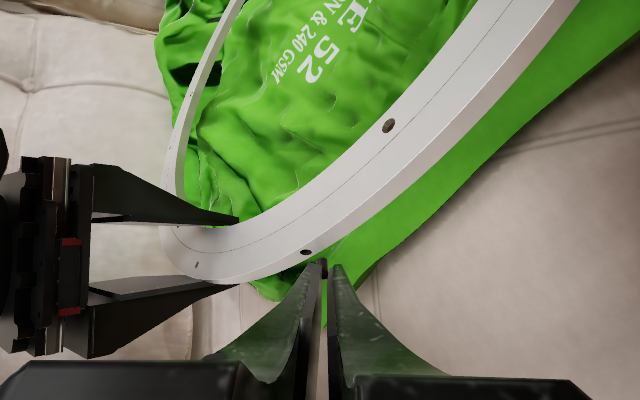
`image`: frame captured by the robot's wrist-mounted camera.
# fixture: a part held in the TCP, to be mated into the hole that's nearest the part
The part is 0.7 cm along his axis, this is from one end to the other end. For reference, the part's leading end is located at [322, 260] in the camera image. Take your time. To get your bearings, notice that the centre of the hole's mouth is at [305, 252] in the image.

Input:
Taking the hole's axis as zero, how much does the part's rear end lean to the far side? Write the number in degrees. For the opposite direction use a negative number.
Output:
-6
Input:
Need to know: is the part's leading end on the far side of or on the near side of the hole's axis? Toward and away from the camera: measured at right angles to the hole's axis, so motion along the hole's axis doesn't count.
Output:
far side
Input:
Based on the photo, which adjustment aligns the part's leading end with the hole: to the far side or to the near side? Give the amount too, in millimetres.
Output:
3.2 mm to the near side
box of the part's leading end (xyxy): [316, 257, 327, 263]
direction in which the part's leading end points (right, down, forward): [-0.02, -0.75, 0.67]
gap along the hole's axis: 1.8 mm
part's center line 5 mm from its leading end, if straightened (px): [322, 272]
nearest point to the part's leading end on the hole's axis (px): [305, 256]
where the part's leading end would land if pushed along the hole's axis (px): [321, 256]
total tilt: 6°
